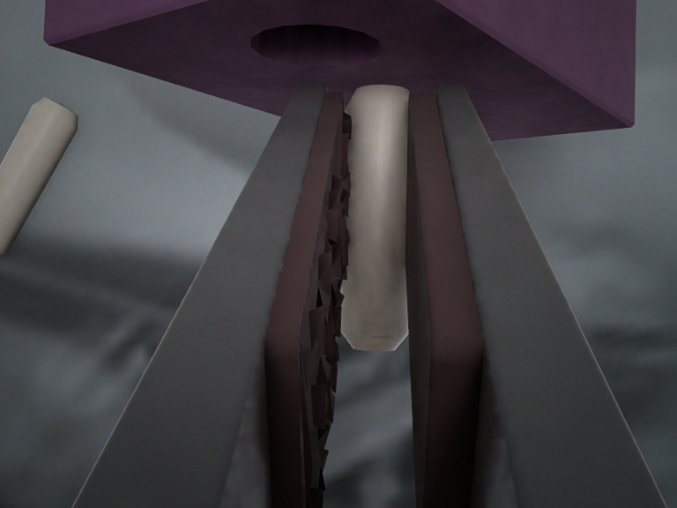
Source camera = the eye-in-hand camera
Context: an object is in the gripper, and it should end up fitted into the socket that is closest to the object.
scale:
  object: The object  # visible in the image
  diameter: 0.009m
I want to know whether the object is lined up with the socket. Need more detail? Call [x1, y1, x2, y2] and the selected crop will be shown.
[160, 0, 530, 370]
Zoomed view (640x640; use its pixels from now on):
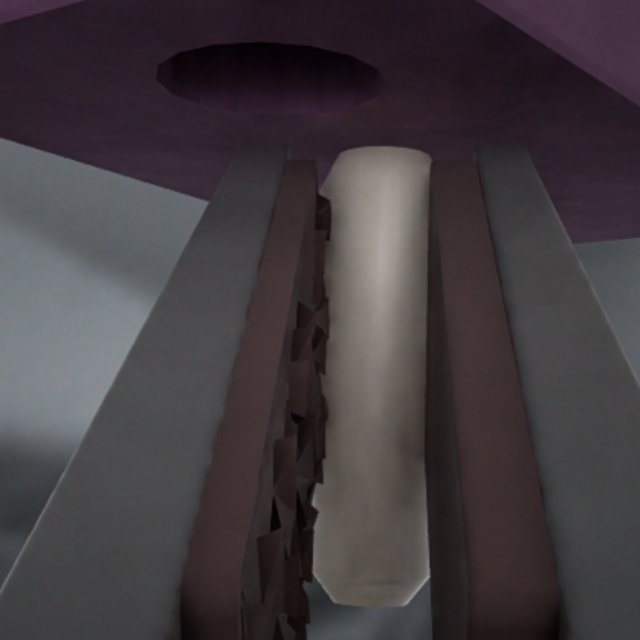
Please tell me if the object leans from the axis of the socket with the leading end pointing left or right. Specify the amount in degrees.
0 deg
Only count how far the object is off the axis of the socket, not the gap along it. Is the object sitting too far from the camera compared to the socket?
Yes
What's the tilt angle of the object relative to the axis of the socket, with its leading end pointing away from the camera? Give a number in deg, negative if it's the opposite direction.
-1
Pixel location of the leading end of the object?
[384, 151]
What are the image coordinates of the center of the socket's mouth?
[270, 81]
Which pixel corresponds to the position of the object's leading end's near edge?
[387, 137]
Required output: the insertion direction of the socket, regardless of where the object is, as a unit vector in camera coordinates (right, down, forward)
[0.03, -1.00, 0.05]
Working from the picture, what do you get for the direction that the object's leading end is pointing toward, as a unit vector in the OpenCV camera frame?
[0.03, -1.00, 0.03]
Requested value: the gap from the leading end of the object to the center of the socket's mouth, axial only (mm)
1.5 mm
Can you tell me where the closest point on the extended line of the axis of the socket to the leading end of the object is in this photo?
[269, 103]
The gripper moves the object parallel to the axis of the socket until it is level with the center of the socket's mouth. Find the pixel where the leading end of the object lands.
[385, 131]
